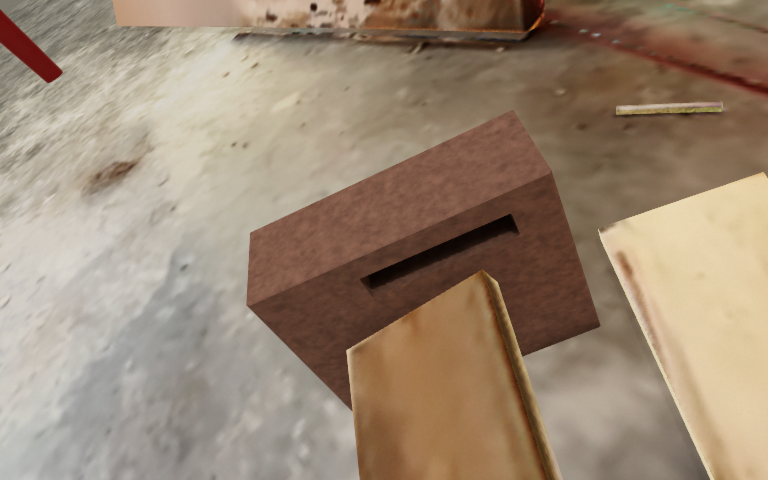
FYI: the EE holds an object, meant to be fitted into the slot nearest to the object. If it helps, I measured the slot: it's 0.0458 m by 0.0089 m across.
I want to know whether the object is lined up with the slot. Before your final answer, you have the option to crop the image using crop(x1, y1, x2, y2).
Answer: crop(200, 120, 560, 480)
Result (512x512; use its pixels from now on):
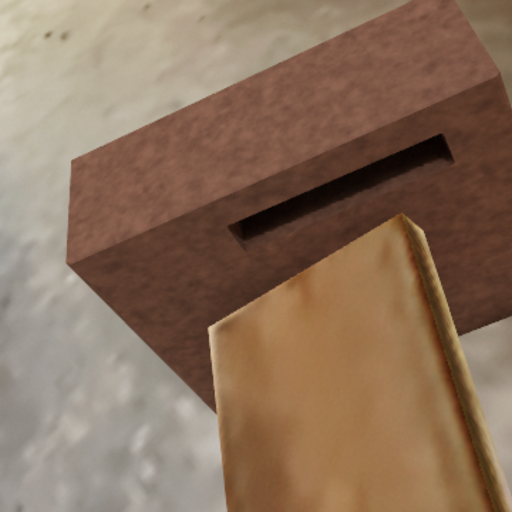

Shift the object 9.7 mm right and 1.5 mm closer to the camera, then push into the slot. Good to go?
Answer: No. Tilt the object's back end 2° closer to the camera, pivoting on its leading end. Turn it 16° clockwise, as seen from its back end. Then make that move, and slide it straight in.
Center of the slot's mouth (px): (340, 195)
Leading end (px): (310, 279)
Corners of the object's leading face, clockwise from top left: (206, 326), (398, 206), (423, 227), (233, 342)
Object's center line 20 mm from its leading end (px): (329, 374)
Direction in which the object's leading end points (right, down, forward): [-0.12, -0.69, 0.71]
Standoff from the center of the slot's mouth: 17.5 mm
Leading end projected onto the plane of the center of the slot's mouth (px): (294, 213)
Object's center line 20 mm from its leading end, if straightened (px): (332, 370)
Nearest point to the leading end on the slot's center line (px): (360, 260)
